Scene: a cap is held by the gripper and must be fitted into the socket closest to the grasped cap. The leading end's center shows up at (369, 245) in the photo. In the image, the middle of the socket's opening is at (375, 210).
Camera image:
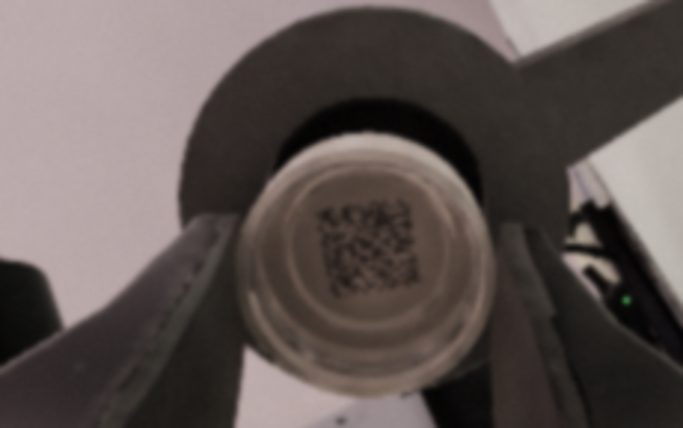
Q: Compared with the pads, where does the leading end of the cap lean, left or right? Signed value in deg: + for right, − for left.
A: 0

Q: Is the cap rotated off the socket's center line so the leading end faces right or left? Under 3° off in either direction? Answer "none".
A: none

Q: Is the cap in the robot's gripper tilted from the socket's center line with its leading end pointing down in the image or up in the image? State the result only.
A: up

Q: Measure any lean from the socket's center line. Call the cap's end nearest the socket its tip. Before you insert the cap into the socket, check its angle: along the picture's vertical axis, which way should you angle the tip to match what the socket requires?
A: Down

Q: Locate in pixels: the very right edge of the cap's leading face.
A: (484, 245)

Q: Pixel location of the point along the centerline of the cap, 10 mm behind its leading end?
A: (366, 268)

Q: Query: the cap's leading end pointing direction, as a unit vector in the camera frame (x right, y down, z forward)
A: [-0.03, -0.32, 0.95]

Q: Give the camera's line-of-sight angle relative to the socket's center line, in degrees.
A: 11

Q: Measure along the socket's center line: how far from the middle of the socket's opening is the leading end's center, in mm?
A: Hard to tell from nearly end-on: about 20 to 38 mm. A side view would settle it.

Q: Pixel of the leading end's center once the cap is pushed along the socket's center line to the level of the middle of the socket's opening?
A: (373, 211)
